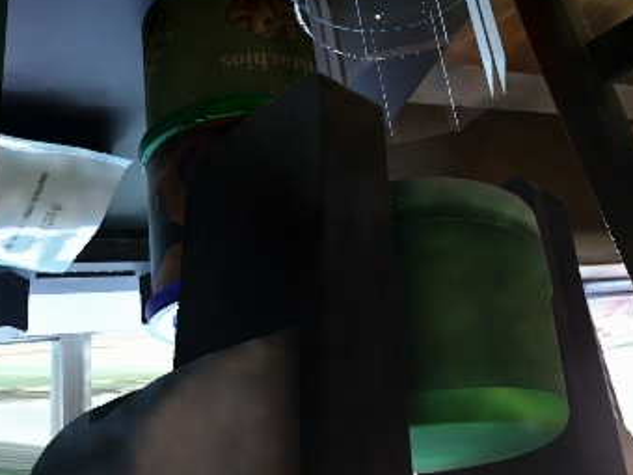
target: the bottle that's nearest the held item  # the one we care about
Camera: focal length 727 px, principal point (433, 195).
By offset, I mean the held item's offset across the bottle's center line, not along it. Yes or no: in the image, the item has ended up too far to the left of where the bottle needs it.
Yes

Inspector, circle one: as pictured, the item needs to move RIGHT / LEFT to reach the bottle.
Right

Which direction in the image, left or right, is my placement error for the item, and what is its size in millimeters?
Left, 3.7 mm

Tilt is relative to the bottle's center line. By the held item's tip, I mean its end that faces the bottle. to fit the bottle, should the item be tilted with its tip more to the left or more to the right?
left

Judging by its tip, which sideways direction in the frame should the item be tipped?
Left

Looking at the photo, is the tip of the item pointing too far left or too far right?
It's pointing too far right.

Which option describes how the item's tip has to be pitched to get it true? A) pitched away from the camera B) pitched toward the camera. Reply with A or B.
B

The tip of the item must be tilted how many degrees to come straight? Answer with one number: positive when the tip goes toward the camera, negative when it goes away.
+6°

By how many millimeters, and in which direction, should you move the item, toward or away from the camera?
1.7 mm toward the camera

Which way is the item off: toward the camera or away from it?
Away from the camera, 1.7 mm.

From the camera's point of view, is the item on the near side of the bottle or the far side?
The far side.
